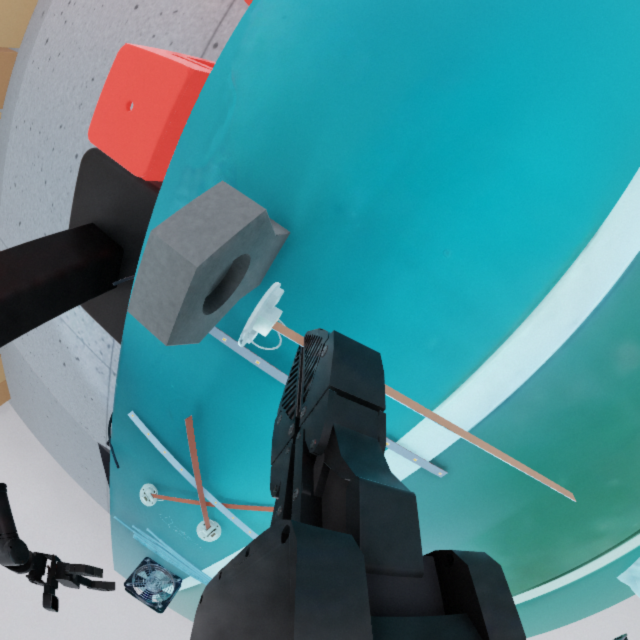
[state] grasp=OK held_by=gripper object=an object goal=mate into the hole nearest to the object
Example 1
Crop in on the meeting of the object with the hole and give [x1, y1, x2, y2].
[180, 170, 510, 500]
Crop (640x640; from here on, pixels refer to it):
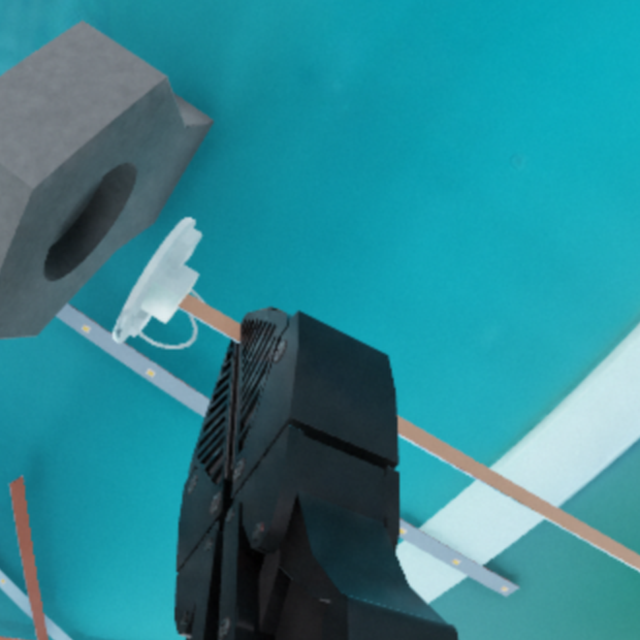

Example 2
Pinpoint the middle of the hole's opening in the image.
[91, 222]

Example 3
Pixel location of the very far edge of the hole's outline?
[106, 234]

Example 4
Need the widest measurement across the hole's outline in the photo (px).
145 px

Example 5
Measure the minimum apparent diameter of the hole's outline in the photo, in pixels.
42 px

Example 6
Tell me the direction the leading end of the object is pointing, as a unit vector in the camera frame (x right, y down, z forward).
[-0.85, -0.52, -0.04]

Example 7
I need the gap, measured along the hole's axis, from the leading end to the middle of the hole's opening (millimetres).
25 mm

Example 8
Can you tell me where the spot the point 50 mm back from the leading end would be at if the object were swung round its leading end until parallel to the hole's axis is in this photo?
[289, 380]

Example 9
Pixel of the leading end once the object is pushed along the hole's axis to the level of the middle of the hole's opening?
[85, 228]

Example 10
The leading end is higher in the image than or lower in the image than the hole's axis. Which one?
Lower

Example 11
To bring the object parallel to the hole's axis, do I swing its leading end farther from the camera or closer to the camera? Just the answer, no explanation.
Farther

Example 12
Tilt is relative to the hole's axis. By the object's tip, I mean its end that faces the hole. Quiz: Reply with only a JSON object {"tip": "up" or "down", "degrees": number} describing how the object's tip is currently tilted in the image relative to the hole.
{"tip": "down", "degrees": 5}

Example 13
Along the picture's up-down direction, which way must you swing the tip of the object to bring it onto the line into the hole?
Upward

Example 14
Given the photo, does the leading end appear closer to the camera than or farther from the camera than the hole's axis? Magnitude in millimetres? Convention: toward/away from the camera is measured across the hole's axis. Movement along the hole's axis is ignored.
Closer, 2 mm
